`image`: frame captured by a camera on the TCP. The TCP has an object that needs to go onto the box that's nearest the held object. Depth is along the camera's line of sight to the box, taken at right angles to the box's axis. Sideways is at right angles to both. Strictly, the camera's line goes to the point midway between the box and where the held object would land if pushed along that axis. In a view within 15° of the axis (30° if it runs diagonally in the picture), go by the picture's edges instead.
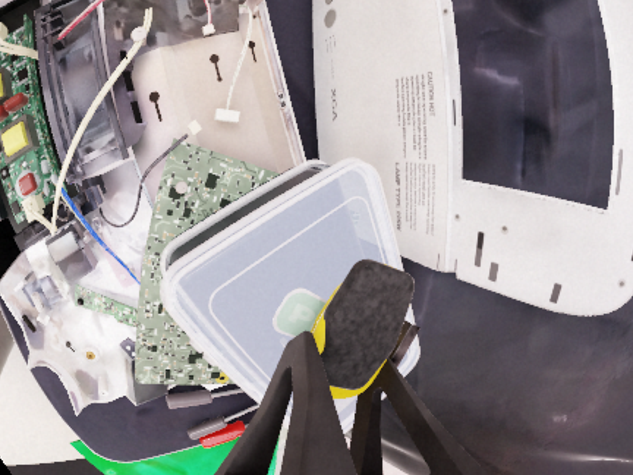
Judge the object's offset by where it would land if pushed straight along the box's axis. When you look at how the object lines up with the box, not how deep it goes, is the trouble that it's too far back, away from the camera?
No

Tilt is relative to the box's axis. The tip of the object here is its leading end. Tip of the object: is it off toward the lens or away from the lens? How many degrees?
Away from the lens, 14°

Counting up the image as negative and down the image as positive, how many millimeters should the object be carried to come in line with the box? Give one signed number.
+8.4 mm

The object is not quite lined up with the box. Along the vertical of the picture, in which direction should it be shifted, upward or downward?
Downward

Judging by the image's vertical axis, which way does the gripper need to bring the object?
Down
